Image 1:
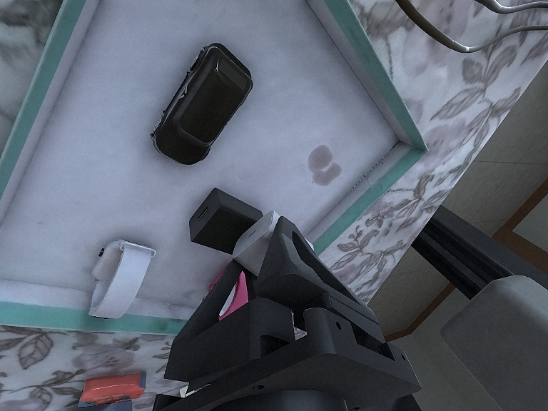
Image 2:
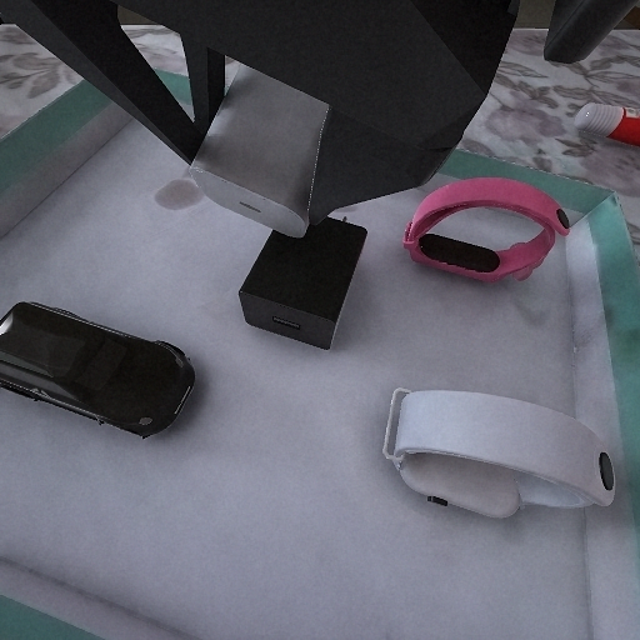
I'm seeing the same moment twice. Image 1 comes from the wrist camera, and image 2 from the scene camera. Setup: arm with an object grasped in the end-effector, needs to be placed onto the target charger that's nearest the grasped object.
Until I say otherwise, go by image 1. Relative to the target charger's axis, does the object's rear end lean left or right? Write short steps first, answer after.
Leading end at (274, 239)
10 mm back along its center line: (273, 247)
If it were straight, that would be at (279, 248)
The difference has a component of 4.7 px left
At about 1.31 px/mm, that's 4.7 / 1.31 = 3.6 mm
Its rear end leans asin(3.6 / 10) = 21° that way, so its leading end points right
Answer: left

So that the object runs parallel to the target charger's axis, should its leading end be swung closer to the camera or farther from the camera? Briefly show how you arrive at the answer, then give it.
Leading end at (274, 239)
10 mm back along its center line: (273, 247)
If it were straight, that would be at (279, 248)
The difference has a component of 1.9 px closer to the camera
At about 0.84 px/mm, that's 1.9 / 0.84 = 2.3 mm
Its rear end leans asin(2.3 / 10) = 13° that way, so its leading end points farther from the camera
Answer: closer

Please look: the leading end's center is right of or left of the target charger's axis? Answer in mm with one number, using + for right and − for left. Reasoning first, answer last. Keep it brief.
Leading end at (274, 239), target charger at (232, 235)
Gap along the axis ≈ 17.0 mm
Pushed straight on, it lands at (268, 225)
Its miss has a component of 37.1 px right
Scale that way ≈ 1.2 px/mm
Offset = 37.1 / 1.2 = 30.9 mm
Answer: 30.9

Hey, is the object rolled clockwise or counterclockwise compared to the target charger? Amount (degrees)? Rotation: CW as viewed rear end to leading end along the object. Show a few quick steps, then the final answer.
Across its leading end, its midline runs from (255, 222) to (293, 254)
Matched to the target charger, that would run from (254, 223) to (293, 253)
So it's rolled about 2° clockwise
Answer: 2° clockwise
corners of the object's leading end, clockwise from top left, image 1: (240, 235), (271, 209), (309, 242), (278, 264)
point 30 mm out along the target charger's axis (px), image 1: (240, 263)
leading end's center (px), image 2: (275, 175)
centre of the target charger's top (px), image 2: (307, 256)
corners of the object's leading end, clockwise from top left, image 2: (256, 114), (333, 149), (294, 238), (213, 203)
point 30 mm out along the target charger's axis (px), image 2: (310, 199)
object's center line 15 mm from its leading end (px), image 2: (273, 155)
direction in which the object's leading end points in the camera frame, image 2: [-0.09, 0.07, 0.99]
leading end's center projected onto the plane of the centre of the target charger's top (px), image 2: (276, 208)

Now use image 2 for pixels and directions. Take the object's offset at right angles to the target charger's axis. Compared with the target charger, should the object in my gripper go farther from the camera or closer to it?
It should go closer to the camera.

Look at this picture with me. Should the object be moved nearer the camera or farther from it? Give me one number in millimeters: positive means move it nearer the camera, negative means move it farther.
+28.3 mm
